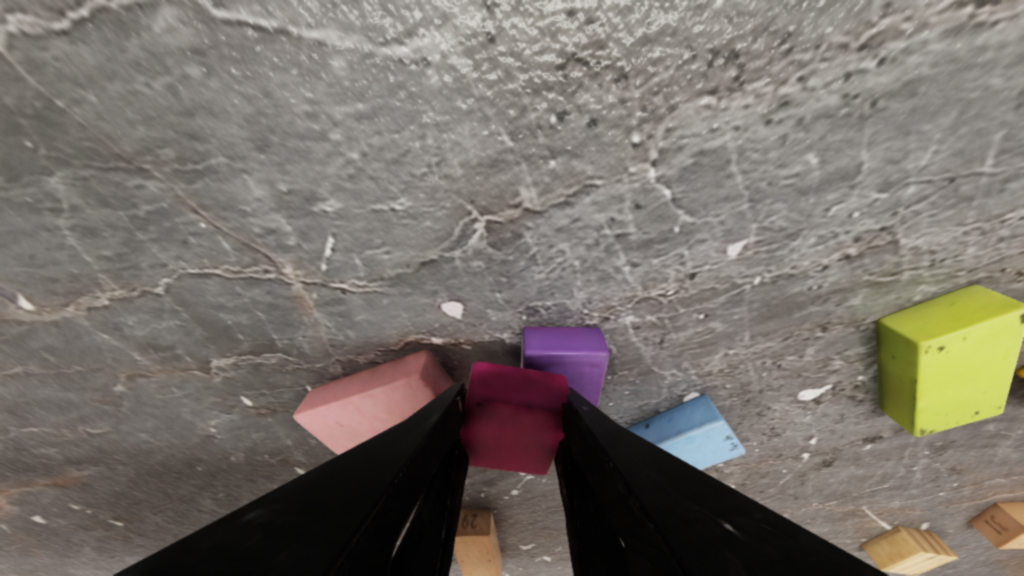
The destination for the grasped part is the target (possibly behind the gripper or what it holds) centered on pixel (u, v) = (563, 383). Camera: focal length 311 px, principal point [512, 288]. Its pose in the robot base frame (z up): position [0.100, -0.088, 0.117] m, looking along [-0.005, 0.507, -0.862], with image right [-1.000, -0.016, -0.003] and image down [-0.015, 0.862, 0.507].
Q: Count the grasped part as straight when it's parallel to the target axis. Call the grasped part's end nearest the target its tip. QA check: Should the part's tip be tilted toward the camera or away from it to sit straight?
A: The tip should be tilted 1.9° toward the camera.
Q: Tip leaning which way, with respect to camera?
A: Away from the camera.
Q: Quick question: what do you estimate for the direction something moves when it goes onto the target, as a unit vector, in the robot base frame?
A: [0.00, 0.00, -1.00]
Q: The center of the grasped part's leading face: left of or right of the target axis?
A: left
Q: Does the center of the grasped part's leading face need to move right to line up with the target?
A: yes
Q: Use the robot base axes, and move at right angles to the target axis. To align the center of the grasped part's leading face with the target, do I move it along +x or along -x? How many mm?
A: -x, 19.2 mm
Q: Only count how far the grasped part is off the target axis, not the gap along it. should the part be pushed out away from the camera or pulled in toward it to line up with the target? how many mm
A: pushed out away from the camera, 4.8 mm
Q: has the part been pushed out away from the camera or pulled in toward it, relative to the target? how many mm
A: pulled in toward the camera, 4.8 mm
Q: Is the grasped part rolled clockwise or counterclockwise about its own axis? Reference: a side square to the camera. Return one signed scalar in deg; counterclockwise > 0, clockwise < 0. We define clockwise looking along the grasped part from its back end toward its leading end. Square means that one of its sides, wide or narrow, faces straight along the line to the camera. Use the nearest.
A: -11.4
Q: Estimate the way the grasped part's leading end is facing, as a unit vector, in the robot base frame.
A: [0.00, 0.03, -1.00]
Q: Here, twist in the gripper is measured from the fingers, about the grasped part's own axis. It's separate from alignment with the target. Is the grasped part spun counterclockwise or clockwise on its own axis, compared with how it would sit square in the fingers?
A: clockwise
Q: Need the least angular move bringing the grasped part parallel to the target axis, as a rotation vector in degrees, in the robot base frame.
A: [-2, 0, 0]
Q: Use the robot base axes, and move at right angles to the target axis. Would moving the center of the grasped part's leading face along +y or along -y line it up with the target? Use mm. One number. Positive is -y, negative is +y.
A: -2.5
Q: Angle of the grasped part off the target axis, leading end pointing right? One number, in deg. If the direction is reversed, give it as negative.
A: -0.1
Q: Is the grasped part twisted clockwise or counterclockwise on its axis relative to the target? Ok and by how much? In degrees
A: clockwise, 10.9 degrees
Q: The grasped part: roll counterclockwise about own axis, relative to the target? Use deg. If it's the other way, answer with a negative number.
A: -10.9
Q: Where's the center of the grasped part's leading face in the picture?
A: [511, 400]
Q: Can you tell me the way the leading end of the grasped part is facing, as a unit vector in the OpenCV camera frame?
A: [0.00, -0.48, 0.88]
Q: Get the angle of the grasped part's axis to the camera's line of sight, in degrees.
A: 48.4 degrees
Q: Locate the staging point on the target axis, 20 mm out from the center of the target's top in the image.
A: [572, 432]
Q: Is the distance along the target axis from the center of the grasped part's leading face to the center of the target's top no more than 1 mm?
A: no
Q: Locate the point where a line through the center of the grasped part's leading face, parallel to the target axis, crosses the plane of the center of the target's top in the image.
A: [511, 377]
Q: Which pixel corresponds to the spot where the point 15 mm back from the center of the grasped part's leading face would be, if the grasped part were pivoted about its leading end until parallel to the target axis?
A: [510, 441]
